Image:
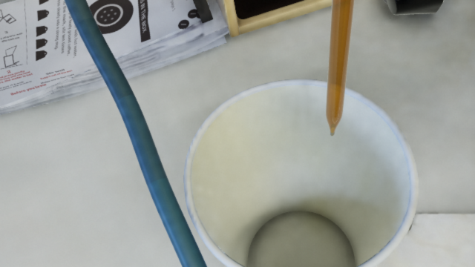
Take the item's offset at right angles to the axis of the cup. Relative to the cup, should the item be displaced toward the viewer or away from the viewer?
Toward the viewer
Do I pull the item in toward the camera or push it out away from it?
Pull it in toward the camera, 6 mm.
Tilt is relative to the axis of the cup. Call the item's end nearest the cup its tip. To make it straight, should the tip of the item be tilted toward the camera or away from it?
The tip should be tilted 2° away from the camera.
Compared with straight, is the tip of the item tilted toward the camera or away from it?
The tip is tilted 2° toward the camera.
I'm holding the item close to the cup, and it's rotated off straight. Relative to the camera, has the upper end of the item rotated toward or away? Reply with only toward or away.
away
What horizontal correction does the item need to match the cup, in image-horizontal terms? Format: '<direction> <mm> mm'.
left 13 mm
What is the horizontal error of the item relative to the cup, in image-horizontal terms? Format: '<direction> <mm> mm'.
right 13 mm
